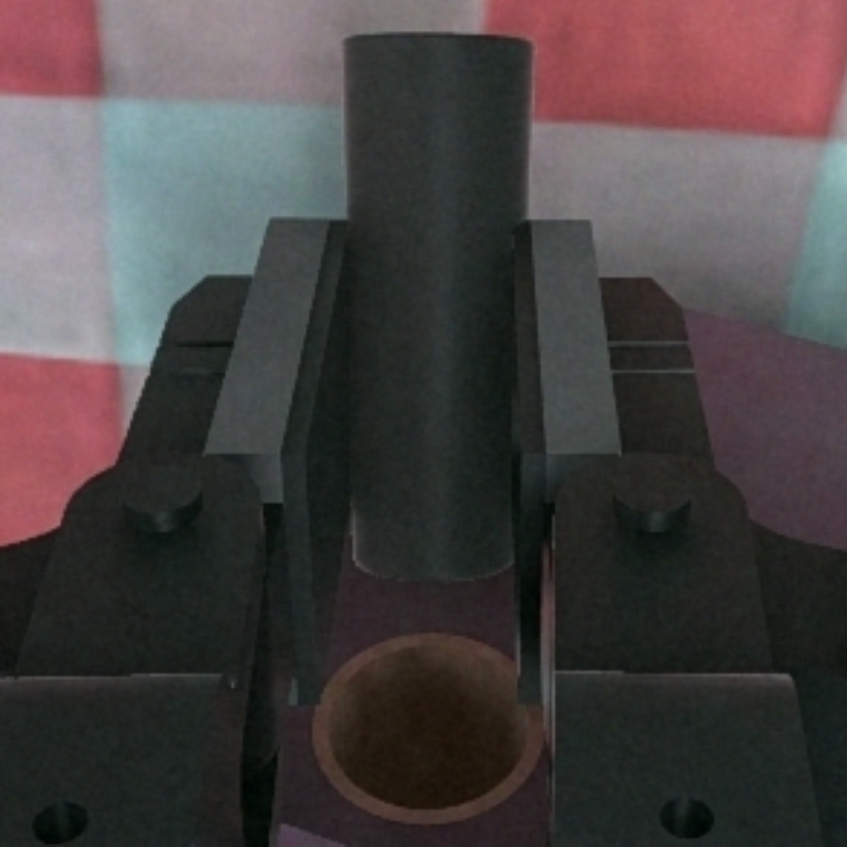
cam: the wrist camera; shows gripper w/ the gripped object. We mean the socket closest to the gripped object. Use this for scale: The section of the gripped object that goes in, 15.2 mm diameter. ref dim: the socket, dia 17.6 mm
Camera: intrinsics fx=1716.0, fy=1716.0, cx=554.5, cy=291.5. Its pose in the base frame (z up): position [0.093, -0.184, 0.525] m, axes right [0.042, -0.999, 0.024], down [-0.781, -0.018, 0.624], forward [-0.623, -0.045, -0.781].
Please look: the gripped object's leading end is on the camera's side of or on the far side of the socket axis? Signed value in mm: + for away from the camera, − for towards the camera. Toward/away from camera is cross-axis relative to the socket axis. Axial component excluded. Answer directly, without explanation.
6.1
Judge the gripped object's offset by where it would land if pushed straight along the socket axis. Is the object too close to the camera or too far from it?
Too far
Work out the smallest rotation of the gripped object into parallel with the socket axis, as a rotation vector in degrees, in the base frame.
[0, -34, 0]
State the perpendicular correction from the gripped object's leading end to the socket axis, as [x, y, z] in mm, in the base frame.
[0.0, 0.3, 6.1]
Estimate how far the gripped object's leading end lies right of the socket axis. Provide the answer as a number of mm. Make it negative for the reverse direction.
0.5
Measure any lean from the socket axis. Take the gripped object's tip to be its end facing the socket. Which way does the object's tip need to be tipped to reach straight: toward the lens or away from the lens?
Away from the lens, by 34.0°.
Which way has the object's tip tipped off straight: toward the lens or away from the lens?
Toward the lens, by 34.0°.
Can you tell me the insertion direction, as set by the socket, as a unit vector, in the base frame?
[-1.00, 0.00, 0.00]
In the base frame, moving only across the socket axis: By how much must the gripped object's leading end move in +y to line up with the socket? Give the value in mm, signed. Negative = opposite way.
0.3
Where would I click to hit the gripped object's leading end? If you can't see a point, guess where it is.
[434, 564]
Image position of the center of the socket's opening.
[429, 723]
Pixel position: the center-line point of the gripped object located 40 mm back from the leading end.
[438, 94]
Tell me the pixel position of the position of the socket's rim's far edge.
[429, 645]
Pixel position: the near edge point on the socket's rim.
[429, 810]
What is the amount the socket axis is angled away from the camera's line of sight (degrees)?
37.3°
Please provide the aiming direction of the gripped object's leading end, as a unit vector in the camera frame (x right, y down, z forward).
[-0.01, 1.00, 0.08]
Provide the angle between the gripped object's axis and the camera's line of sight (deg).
76.4°
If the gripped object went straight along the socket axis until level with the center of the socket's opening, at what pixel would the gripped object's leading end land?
[434, 668]
